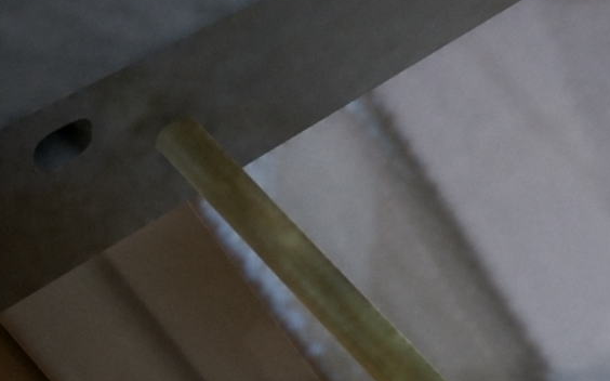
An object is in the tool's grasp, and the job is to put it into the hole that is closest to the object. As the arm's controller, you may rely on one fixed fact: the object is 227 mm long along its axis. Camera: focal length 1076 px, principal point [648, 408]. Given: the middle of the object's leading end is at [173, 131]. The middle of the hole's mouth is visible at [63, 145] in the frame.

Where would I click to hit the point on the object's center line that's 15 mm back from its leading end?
[286, 250]
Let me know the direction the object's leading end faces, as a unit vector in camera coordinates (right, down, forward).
[-0.67, -0.73, -0.12]
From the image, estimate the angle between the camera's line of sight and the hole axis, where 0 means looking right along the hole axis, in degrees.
64
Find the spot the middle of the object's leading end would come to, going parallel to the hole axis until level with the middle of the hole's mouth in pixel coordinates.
[160, 118]
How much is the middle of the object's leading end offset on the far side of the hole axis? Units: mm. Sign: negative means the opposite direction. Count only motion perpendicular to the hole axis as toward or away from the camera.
7.7
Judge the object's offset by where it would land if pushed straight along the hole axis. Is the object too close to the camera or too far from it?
Too far
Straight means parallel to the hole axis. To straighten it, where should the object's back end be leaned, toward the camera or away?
It should be leaned toward the camera.
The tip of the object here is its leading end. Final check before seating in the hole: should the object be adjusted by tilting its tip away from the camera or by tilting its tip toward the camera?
It should be adjusted by tilting its tip 5° away from the camera.
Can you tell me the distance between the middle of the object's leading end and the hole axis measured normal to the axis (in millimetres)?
11.0
